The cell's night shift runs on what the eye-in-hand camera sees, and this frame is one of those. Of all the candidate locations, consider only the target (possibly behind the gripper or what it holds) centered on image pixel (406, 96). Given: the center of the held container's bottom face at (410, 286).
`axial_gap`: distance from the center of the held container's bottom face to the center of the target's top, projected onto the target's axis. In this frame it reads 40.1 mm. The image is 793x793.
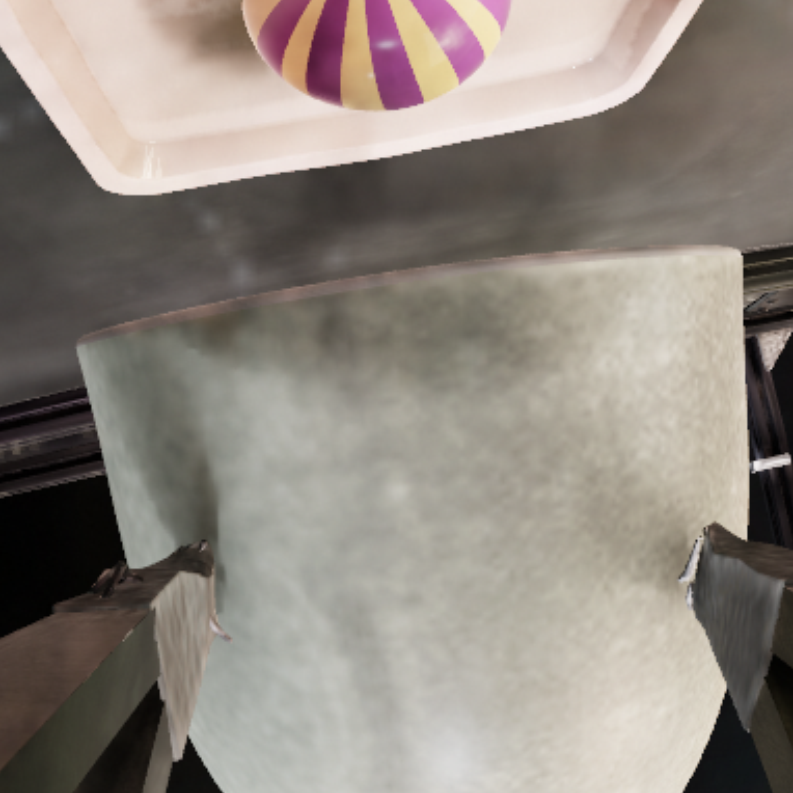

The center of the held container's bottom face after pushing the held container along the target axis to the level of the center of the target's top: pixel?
(366, 98)
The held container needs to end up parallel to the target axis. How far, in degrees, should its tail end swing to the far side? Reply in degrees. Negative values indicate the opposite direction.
-12
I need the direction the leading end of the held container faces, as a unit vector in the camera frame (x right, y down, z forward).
[-0.13, -0.98, -0.14]
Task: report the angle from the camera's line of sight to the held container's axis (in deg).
87
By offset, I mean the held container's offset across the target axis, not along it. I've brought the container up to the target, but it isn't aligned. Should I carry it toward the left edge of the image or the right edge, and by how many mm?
The right edge, 7.8 mm
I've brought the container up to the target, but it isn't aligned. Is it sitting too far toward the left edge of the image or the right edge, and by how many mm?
The left edge, 7.8 mm
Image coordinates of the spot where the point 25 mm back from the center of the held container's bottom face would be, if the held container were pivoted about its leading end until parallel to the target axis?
(439, 414)
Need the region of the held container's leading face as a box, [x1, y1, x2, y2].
[78, 241, 738, 333]
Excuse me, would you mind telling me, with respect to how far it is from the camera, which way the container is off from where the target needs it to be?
Too near the camera
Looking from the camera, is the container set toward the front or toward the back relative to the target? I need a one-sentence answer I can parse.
It is set toward the front.
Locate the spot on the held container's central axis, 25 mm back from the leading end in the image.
(428, 417)
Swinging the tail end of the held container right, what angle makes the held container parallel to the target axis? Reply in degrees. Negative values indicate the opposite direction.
6
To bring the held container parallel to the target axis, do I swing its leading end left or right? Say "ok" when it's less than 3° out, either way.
Left
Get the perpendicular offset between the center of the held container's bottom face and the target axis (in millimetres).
8.4
